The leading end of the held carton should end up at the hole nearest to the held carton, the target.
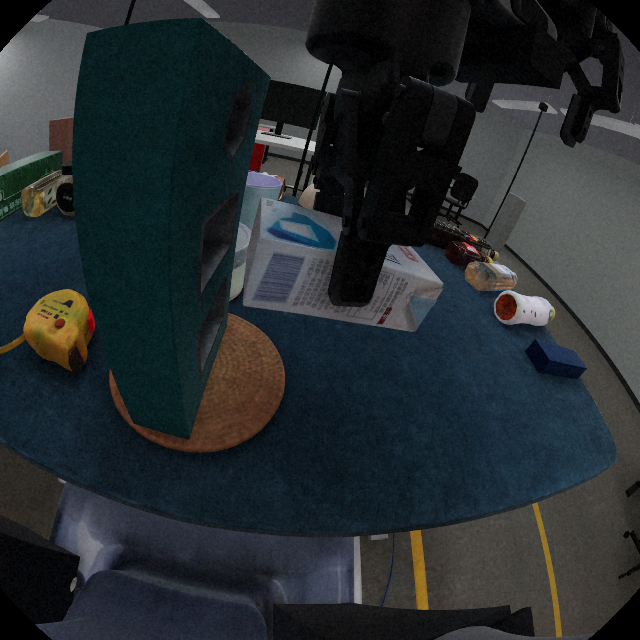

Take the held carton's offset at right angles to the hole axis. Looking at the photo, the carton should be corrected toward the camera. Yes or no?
No
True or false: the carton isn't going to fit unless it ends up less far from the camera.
False
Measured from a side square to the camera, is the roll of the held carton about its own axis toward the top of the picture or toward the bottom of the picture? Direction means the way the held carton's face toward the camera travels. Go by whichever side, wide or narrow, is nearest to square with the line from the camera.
down
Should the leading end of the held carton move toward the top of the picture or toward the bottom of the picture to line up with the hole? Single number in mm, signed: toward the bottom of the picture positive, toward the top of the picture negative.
-1.0
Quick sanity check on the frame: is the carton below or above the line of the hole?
Below
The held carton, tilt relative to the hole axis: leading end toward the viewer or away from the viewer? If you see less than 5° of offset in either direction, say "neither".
toward
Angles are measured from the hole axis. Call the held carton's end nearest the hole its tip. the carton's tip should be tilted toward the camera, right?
no
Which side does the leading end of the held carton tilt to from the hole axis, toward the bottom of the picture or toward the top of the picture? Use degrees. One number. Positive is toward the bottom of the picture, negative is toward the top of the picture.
1.0
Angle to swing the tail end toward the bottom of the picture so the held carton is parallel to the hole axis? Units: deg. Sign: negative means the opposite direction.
1.0
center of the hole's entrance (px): [220, 236]
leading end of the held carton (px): [251, 244]
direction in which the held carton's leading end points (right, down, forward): [-0.93, -0.14, -0.34]
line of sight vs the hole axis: 76.7°
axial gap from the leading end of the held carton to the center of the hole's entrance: 20.7 mm
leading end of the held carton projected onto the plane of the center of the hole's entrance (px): [216, 237]
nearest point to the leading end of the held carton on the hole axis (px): [253, 243]
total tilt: 10.7°
